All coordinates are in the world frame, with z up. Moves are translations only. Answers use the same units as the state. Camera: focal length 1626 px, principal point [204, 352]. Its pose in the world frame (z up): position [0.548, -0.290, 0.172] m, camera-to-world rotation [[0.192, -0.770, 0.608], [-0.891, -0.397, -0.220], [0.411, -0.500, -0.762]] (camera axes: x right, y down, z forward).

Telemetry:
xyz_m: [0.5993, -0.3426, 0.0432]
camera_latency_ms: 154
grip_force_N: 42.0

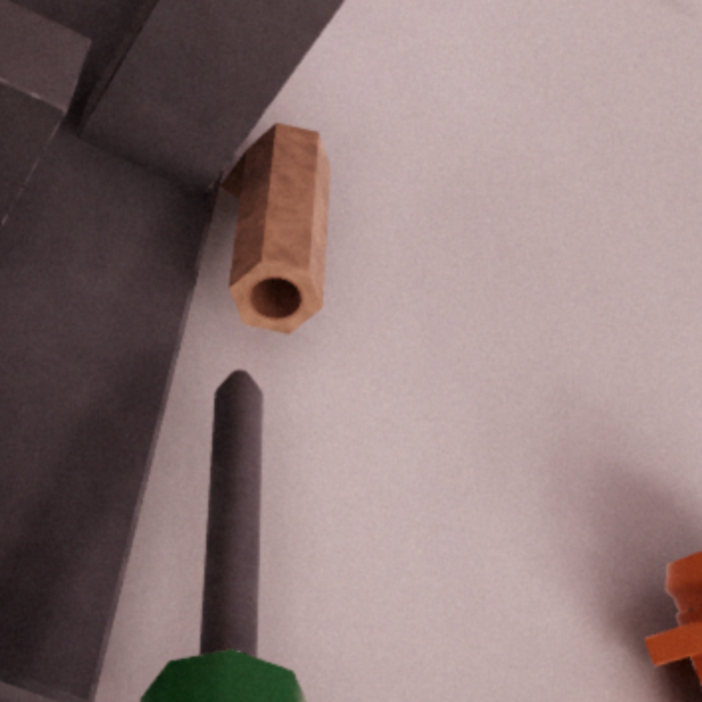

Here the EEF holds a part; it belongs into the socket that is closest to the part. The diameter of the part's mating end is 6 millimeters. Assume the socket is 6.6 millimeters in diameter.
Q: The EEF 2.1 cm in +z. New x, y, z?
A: [0.5993, -0.3426, 0.0642]

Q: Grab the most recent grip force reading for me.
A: 42.0 N
